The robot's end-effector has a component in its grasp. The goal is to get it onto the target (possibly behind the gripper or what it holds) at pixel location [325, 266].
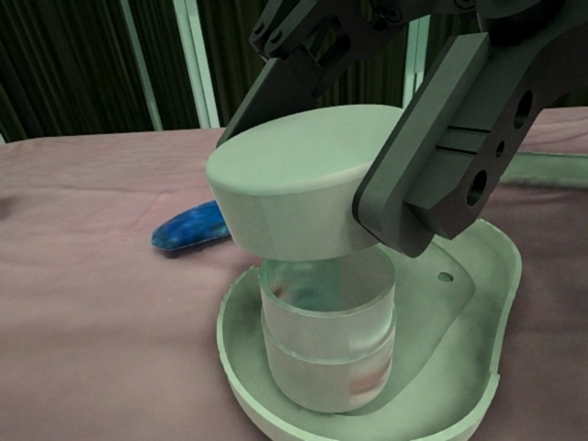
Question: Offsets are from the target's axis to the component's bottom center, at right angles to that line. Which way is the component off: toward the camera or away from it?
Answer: Toward the camera, 2 mm.
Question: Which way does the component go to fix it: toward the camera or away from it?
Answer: Away from the camera, 2 mm.
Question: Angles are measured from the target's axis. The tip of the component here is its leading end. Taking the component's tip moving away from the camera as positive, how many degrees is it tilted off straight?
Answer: 5°
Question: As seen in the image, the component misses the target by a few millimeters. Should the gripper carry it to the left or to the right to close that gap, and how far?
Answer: To the right, 1 mm
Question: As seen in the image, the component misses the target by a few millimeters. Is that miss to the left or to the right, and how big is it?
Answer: To the left, 1 mm
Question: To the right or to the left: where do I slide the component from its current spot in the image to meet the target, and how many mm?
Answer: To the right, 1 mm
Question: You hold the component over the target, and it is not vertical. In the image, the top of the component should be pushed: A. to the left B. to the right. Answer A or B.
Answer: B
